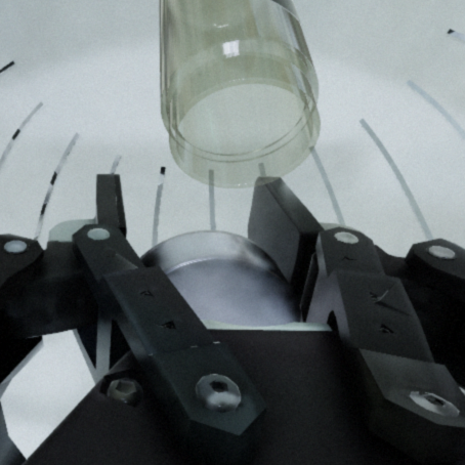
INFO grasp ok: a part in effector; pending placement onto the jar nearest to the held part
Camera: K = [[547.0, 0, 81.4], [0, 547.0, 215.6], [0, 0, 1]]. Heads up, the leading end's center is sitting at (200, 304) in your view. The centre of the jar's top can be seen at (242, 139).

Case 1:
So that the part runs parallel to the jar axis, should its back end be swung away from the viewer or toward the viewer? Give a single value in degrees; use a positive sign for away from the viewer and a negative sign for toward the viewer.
+24

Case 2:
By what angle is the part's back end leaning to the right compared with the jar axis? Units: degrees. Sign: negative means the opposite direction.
+11

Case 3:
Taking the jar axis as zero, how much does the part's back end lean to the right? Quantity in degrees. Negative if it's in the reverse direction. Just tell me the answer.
+11

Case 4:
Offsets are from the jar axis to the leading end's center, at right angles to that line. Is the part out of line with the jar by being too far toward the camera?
No

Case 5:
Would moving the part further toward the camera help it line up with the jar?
Yes

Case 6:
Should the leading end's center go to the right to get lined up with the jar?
yes

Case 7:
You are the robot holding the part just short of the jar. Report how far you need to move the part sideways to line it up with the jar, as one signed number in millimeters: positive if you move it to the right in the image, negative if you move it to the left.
+15.2 mm
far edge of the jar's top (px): (245, 189)
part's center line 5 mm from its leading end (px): (204, 315)
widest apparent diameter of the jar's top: 153 px
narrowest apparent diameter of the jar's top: 108 px
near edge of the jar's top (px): (239, 79)
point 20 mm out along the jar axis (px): (251, 195)
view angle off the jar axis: 43°
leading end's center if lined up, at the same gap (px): (258, 239)
